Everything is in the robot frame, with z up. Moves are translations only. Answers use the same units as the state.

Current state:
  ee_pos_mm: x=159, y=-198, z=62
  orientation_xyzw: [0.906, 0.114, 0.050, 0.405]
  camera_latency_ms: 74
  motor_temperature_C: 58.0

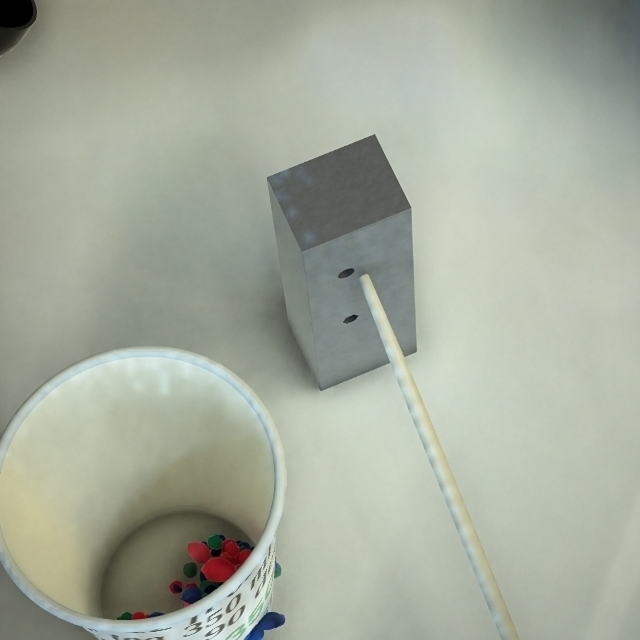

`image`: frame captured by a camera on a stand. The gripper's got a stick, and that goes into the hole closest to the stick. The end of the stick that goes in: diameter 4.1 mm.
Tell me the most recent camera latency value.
74 ms
